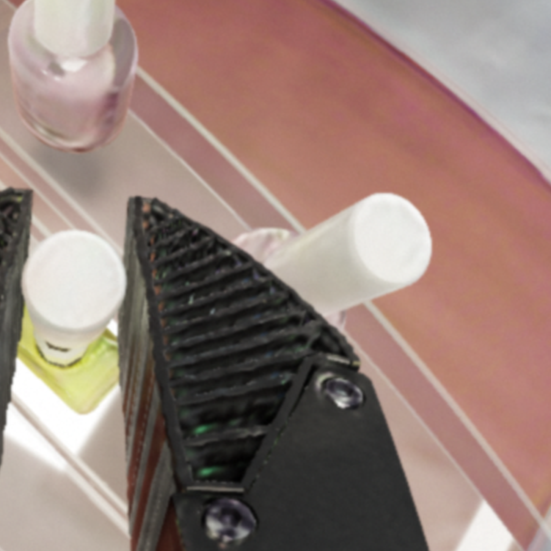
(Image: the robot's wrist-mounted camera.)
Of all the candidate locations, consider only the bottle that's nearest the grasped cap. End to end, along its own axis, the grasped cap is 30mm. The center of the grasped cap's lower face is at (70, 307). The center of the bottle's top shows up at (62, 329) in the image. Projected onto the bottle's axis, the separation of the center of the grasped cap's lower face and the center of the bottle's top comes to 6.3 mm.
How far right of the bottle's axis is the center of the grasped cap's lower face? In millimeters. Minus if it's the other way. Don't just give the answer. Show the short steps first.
Leading end at (70, 307), bottle at (62, 329)
Gap along the axis ≈ 6.3 mm
Pushed straight on, it lands at (69, 311)
Its miss has a component of 6.9 px right
Scale that way ≈ 4.94 px/mm
Offset = 6.9 / 4.94 = 1.4 mm
So: 1.4
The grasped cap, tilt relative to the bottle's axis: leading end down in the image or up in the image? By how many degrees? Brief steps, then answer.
Leading end at (70, 307)
30 mm back along its center line: (74, 279)
If it were straight, that would be at (73, 281)
The difference has a component of 1.3 px up in the image
At about 6.64 px/mm, that's 1.3 / 6.64 = 0.2 mm
Its rear end leans asin(0.2 / 30) = 0° that way
So: 0°
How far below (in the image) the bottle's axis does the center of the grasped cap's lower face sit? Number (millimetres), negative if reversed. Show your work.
Leading end at (70, 307), bottle at (62, 329)
Gap along the axis ≈ 6.3 mm
Pushed straight on, it lands at (69, 311)
Its miss has a component of 18.7 px up in the image
Scale that way ≈ 4.91 px/mm
Offset = 18.7 / 4.91 = 3.8 mm
So: -3.8
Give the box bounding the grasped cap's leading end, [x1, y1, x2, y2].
[28, 266, 111, 348]
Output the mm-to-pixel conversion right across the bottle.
4.9
